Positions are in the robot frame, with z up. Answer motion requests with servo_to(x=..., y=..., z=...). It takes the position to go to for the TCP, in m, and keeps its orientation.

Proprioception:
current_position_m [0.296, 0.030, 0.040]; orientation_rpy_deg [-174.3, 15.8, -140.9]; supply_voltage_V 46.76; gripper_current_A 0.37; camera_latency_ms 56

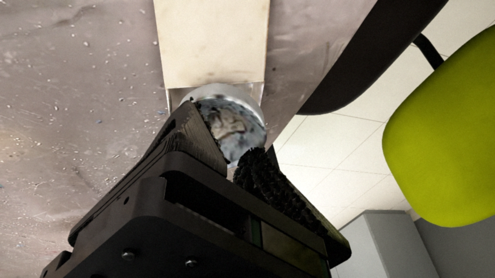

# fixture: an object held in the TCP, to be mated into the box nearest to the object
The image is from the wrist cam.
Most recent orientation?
[-174.3, 15.8, -140.9]

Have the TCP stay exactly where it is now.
servo_to(x=0.296, y=0.030, z=0.040)
